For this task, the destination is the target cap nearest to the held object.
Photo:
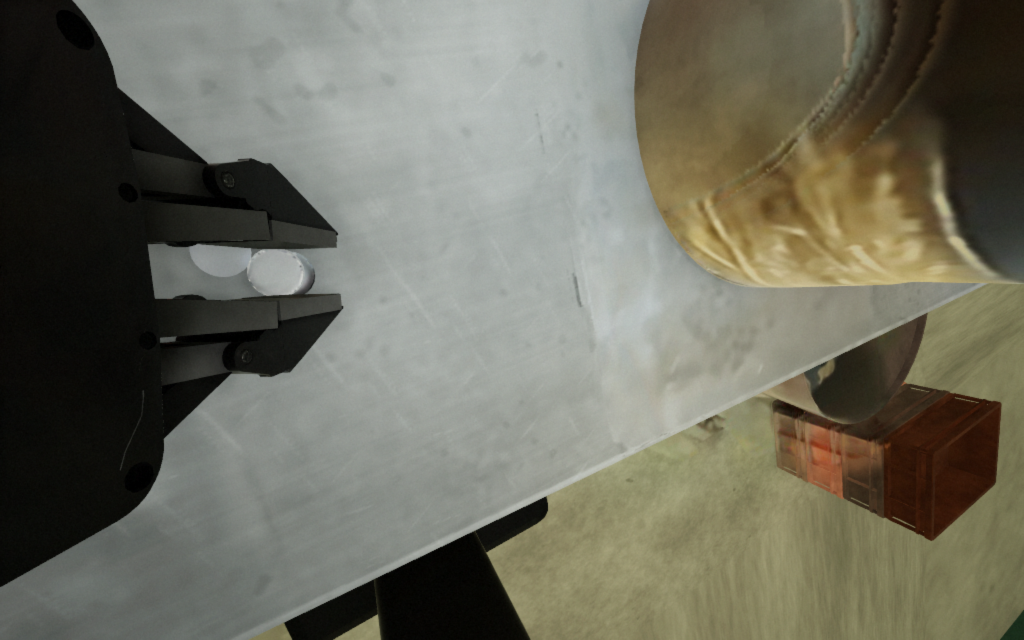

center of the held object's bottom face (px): x=277, y=272
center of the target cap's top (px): x=288, y=274
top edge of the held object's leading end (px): x=274, y=247
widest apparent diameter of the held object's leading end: 57 px
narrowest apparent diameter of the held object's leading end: 49 px
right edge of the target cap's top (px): x=315, y=274
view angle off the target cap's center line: 6.0°
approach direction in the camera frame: [-0.39, -0.13, 0.91]
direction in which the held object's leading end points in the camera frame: [-0.45, -0.14, 0.88]
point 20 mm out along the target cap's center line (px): x=282, y=276
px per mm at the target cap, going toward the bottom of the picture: 2.5
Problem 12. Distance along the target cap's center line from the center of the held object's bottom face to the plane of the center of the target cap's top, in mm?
Hard to tell from nearly end-on: about 0 to 14 mm. A side view would help.
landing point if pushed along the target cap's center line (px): x=279, y=272
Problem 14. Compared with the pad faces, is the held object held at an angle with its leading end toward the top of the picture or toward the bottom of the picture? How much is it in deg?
Can't tell exactly from this view: probably between 20.0° up and 13.0° down. I'd look again from closer, or from another side.
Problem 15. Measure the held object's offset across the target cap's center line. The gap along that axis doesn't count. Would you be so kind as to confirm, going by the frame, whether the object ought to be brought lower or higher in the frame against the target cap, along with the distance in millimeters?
Lower, 1.1 mm
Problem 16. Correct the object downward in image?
Yes
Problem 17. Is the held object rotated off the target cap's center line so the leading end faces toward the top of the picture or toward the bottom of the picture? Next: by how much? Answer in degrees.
Hard to tell from this view: somewhere between 8.0° up and 26.0° down. A closer look or another angle would help.
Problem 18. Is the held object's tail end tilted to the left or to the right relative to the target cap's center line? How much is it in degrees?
Can't tell exactly from this view: probably between 20.0° left and 11.0° right. I'd look again from closer, or from another side.
